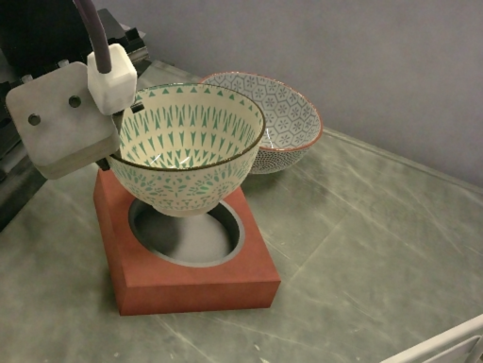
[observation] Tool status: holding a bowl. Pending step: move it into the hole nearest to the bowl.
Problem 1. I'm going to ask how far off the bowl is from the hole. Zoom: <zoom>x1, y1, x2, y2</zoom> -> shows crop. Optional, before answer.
<zoom>100, 110, 310, 320</zoom>
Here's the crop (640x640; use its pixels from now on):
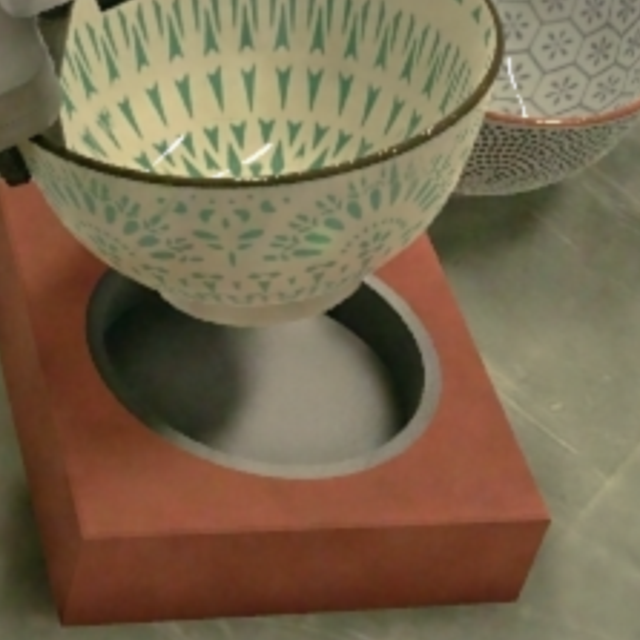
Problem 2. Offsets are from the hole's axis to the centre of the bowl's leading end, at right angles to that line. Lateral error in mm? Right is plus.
-7.0 mm
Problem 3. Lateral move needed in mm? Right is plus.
7.0 mm
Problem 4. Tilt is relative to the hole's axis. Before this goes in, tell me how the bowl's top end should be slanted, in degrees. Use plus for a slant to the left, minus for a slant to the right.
-16.2°
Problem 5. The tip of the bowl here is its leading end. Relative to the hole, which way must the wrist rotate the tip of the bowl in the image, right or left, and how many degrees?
Left, 16.2 degrees
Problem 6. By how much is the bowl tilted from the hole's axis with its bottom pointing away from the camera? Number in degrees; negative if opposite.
-1.3
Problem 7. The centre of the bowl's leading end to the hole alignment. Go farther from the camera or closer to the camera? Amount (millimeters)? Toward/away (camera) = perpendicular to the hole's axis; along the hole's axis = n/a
5.1 mm closer
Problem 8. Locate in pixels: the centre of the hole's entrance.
(265, 346)
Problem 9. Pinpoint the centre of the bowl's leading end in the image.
(260, 261)
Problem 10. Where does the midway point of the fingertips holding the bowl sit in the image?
(42, 177)
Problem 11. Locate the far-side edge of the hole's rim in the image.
(294, 248)
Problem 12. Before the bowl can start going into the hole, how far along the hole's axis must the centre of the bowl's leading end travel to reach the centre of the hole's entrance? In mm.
20.9 mm
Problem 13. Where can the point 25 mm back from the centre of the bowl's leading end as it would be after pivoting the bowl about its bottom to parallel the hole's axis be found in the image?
(283, 181)
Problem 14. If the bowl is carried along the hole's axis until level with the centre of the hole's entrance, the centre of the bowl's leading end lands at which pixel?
(242, 325)
